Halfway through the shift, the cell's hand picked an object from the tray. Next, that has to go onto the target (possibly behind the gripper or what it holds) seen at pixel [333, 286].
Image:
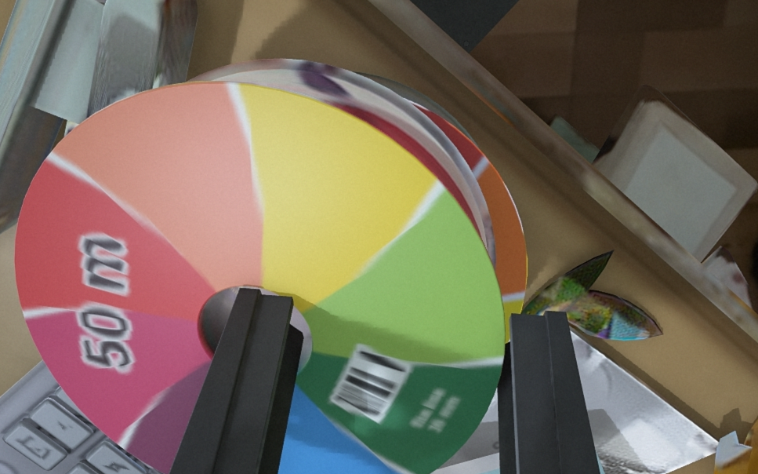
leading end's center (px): (299, 263)
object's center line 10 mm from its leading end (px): (289, 278)
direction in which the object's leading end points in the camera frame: [0.10, -0.43, 0.90]
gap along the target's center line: 10 mm
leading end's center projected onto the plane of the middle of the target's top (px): (303, 250)
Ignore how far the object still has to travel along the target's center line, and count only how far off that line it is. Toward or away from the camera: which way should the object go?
Away from the camera
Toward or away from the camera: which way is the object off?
Toward the camera
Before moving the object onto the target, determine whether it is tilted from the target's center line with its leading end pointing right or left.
right
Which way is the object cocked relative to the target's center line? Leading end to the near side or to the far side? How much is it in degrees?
near side, 5°
